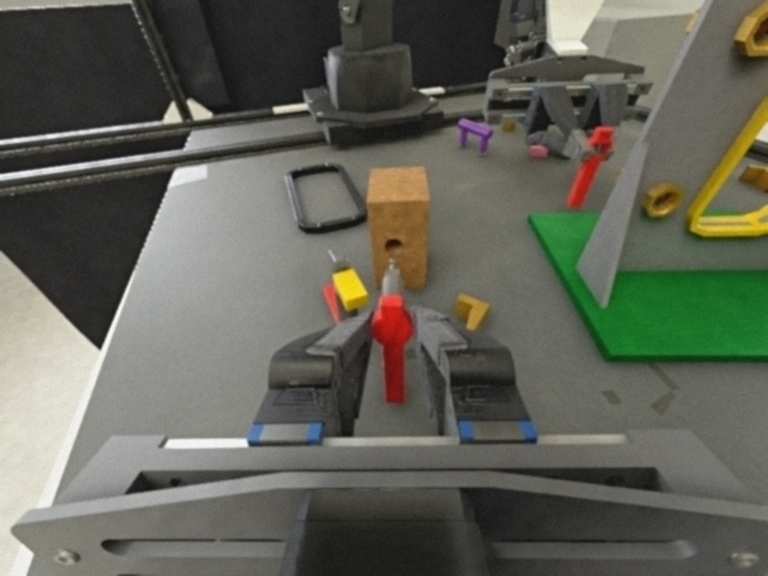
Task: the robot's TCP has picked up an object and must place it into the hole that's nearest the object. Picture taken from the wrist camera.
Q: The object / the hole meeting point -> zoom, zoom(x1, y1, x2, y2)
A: zoom(340, 210, 470, 340)
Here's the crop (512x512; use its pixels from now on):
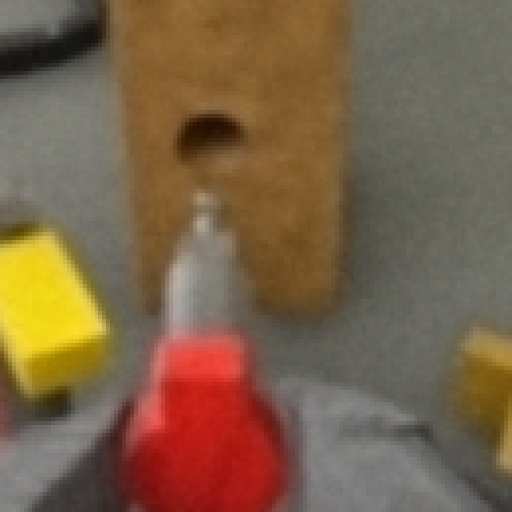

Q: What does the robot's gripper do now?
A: Swing the object's rear end 12.2 degrees away from the camera, pivoting on its leading end. Move the object 2 mm towards the camera. Then slide it straight in.

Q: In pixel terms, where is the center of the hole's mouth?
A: (212, 144)

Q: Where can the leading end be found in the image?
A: (209, 212)

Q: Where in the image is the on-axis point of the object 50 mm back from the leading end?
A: (207, 372)

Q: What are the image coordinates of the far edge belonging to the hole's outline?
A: (212, 174)

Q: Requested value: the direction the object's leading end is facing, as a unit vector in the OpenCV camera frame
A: [0.03, -0.52, 0.85]

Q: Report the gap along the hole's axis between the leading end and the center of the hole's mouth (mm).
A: 17 mm

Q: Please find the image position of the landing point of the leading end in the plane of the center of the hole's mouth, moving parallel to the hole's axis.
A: (209, 153)

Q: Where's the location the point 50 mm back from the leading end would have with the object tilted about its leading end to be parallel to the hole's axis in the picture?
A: (208, 428)
